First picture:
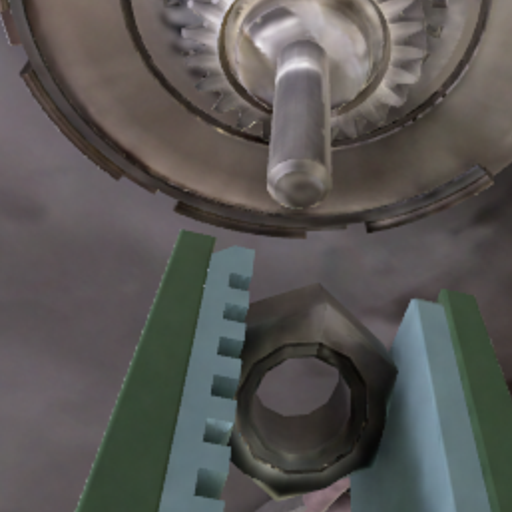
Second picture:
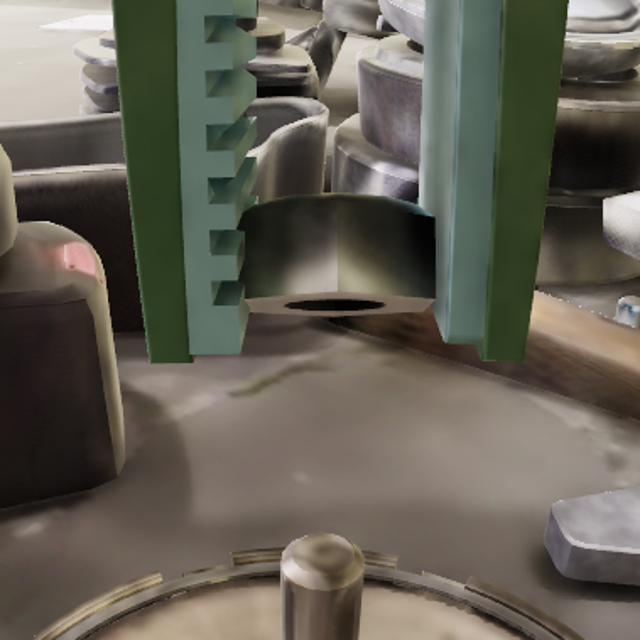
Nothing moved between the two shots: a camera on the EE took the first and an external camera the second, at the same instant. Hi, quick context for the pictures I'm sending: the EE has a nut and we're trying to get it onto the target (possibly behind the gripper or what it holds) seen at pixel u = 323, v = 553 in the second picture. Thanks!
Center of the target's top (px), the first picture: (299, 190)
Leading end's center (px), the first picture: (295, 372)
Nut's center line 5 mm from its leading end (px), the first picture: (299, 392)
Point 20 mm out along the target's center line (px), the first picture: (295, 304)
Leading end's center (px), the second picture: (335, 305)
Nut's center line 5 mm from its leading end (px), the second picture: (335, 250)
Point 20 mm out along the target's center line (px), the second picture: (329, 394)
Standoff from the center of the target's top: 29 mm
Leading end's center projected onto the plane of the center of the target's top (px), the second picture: (325, 552)
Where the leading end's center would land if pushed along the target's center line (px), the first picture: (300, 189)
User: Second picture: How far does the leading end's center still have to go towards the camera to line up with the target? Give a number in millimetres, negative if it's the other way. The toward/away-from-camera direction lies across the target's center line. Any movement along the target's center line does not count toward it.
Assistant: 0
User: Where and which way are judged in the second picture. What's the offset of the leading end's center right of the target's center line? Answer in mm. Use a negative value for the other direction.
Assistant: 0
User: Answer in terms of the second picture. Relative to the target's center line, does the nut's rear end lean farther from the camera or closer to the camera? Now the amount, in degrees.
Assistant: Farther, 32 degrees
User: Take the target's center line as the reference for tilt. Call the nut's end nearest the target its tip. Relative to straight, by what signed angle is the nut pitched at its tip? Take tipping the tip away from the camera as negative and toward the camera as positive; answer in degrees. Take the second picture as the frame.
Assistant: +32°
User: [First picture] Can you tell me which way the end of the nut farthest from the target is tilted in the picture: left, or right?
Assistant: Right
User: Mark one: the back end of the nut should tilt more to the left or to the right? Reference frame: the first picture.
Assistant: left
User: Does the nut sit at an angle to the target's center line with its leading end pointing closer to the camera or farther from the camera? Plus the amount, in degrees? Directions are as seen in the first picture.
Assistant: Farther, 32 degrees
